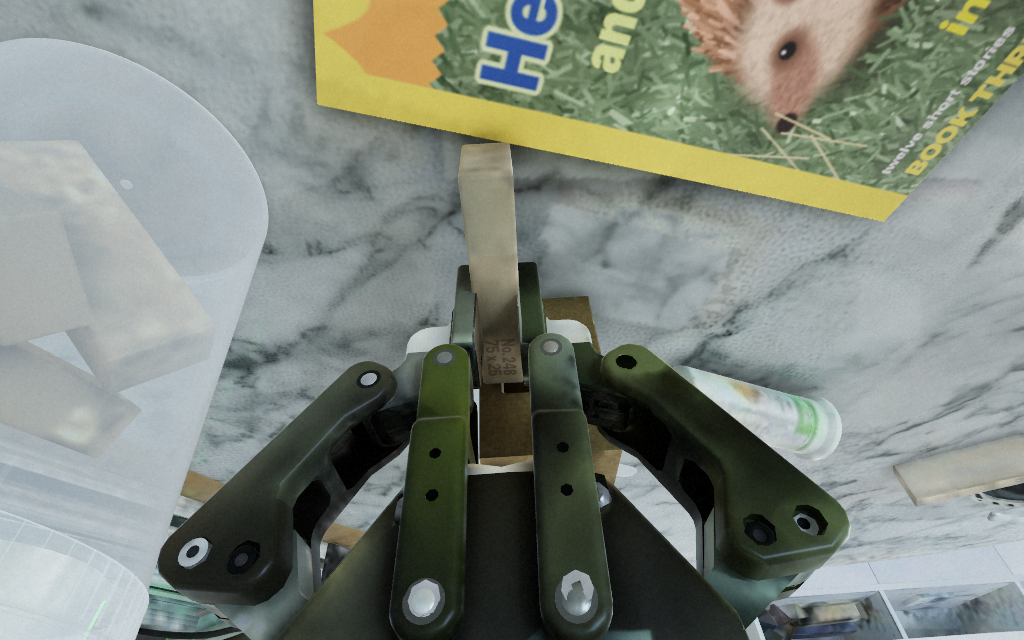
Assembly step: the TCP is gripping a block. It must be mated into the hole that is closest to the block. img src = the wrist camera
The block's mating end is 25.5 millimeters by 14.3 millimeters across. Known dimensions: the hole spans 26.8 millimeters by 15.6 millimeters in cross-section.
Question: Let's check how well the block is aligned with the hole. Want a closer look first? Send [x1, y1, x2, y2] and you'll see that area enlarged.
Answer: [300, 120, 630, 450]
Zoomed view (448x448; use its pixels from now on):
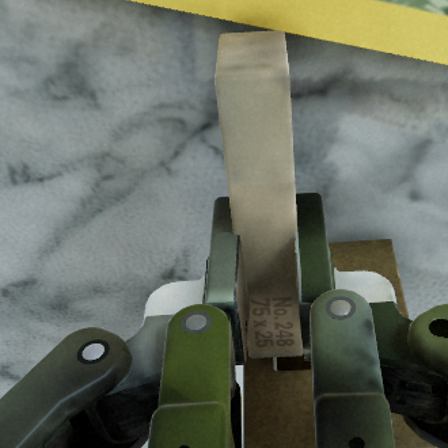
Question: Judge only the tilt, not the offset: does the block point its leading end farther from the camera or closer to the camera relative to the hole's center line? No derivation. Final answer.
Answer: closer
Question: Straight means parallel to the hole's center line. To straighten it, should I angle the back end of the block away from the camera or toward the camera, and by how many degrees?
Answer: Toward the camera, 7.8 degrees
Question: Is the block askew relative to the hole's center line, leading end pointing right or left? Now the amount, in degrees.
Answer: right, 0.1°
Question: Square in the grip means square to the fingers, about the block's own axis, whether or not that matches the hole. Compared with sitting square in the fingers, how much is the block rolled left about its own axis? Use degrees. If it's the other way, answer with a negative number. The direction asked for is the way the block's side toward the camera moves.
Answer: -0.9
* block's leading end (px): (275, 325)
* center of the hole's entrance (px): (300, 330)
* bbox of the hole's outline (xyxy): [271, 292, 333, 372]
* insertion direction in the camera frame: [0.05, 0.69, 0.72]
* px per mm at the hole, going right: 3.6
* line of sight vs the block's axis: 47.0°
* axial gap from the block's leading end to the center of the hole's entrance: 2.6 mm
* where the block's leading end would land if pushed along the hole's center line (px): (275, 331)
